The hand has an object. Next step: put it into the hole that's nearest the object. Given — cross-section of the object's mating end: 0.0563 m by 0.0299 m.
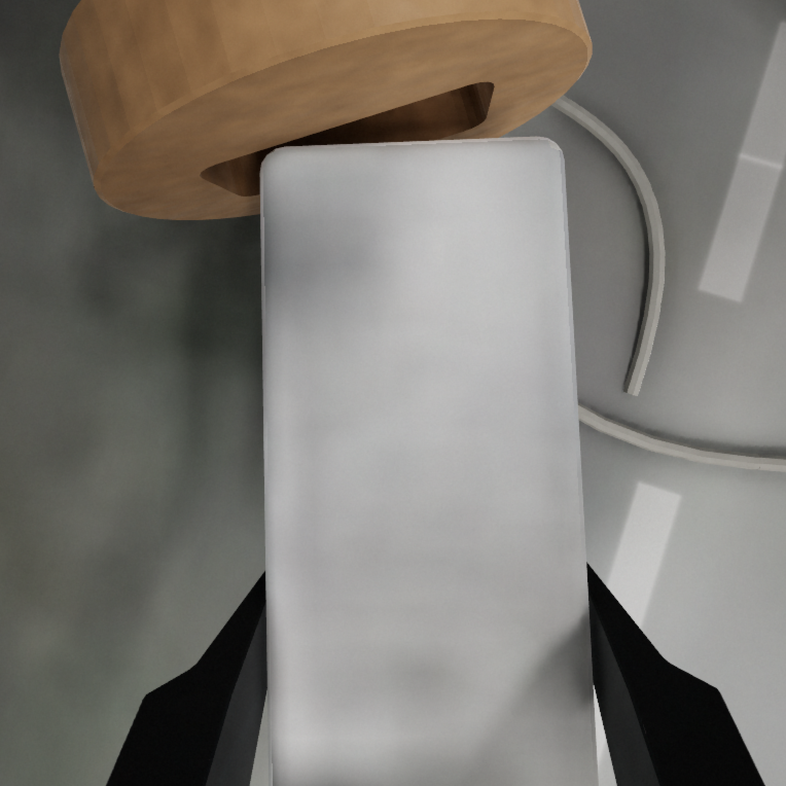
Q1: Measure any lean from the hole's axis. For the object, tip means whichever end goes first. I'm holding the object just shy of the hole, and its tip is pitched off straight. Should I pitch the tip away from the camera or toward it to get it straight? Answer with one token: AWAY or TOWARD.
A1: TOWARD

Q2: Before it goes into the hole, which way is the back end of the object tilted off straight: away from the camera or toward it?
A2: The back end is tilted 3° toward the camera.

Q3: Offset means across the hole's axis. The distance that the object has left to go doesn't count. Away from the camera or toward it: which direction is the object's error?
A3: Toward the camera.

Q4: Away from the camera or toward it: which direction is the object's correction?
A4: Away from the camera.

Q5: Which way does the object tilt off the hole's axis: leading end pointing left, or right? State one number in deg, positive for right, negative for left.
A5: 15

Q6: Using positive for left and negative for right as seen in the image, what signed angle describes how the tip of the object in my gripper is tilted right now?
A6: -15°

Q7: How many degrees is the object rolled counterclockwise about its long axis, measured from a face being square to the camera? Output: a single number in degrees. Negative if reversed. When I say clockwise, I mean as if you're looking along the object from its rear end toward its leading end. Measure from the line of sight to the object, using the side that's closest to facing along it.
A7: 1

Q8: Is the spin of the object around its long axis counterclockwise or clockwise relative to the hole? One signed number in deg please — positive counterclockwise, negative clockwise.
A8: -1

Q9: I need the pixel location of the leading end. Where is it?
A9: x=412, y=157

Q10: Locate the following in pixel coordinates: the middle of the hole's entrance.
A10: x=354, y=145

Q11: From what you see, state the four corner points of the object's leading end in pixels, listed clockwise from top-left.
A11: x=263, y=142, x=559, y=130, x=533, y=169, x=295, y=178

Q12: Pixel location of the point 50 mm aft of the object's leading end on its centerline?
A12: x=420, y=409

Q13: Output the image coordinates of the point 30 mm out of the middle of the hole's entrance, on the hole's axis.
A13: x=396, y=284

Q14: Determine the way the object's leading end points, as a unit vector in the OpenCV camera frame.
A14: [-0.03, -1.00, 0.08]

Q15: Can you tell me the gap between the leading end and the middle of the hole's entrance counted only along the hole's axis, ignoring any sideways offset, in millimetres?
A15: 6.6 mm

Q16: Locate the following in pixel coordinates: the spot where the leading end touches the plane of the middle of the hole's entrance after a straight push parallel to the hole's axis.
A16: x=402, y=126

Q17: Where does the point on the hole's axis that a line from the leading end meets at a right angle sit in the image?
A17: x=363, y=176
